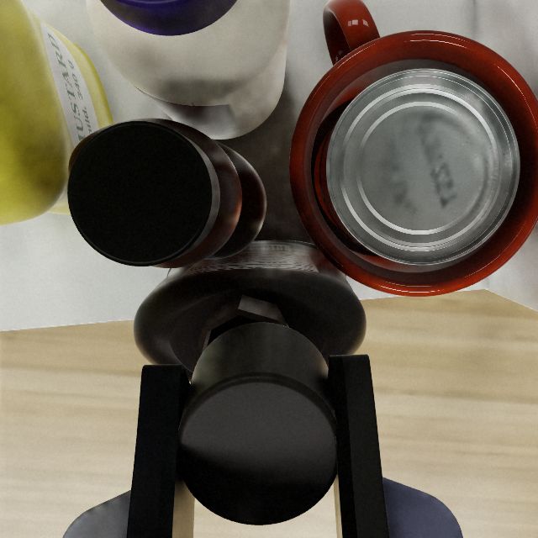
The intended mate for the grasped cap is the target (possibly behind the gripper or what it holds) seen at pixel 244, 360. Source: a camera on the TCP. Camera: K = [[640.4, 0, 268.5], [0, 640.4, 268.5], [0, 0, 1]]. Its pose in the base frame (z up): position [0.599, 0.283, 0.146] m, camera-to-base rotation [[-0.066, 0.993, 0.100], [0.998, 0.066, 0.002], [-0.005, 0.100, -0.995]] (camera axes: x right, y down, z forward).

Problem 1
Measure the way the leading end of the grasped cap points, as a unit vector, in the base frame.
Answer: [-0.13, -0.01, -0.99]
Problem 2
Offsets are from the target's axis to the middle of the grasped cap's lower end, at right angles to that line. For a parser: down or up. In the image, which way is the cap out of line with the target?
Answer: down
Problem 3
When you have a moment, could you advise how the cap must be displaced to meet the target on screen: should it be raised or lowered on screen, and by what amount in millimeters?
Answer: Raised, 2 mm
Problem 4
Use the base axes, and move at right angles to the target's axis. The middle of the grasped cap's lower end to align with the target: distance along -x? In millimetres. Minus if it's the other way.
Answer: 2
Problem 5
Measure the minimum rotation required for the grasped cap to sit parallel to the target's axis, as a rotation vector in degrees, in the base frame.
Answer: [0, -7, 0]
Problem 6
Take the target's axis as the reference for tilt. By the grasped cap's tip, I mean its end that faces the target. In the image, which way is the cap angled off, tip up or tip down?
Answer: Tip up
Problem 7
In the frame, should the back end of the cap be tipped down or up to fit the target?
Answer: up
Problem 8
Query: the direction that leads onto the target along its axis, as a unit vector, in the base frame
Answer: [0.00, 0.00, -1.00]
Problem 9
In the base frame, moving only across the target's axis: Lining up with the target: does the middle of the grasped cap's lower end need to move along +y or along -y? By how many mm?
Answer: -y, 4 mm
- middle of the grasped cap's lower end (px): [261, 389]
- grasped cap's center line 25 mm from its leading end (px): [258, 447]
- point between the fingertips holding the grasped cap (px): [260, 378]
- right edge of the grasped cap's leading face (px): [332, 389]
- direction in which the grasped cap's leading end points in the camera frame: [0.01, -0.23, 0.97]
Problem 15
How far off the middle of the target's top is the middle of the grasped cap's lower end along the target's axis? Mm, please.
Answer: Can't tell exactly from nearly end-on: about 4 to 21 mm. A side view would settle it.
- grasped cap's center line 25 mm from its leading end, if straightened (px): [258, 429]
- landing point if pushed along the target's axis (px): [262, 369]
